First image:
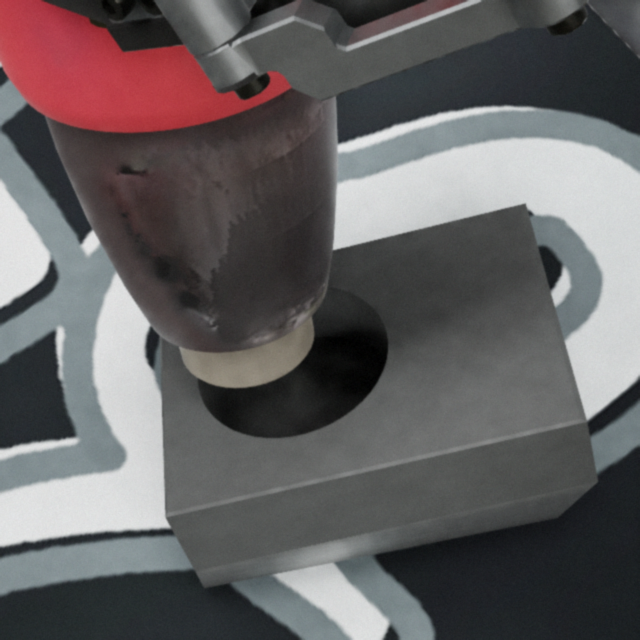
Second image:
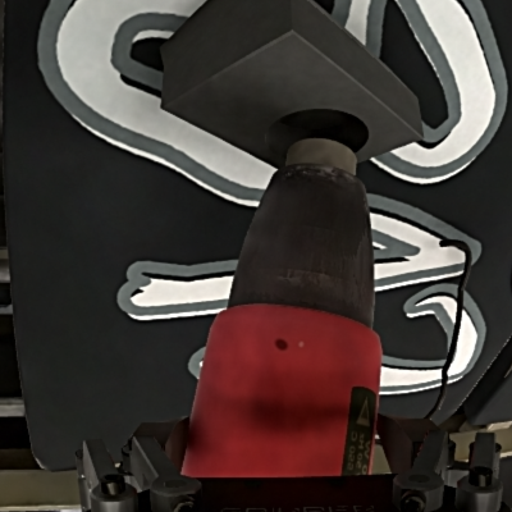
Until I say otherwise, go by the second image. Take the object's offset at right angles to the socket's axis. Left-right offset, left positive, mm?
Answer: -1.8 mm

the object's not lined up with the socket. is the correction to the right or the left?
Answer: to the left

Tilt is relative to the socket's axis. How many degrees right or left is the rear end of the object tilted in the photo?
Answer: 10° left.

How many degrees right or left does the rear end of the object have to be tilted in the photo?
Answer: 10° right.

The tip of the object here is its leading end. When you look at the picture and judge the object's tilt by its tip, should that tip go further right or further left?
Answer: The tip should go further left.

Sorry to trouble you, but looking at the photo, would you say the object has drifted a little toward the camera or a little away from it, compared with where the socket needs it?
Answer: away

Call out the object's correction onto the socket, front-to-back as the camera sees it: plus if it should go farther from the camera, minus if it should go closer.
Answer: -10.2 mm

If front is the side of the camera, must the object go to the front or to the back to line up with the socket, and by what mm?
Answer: To the front, 10.2 mm.
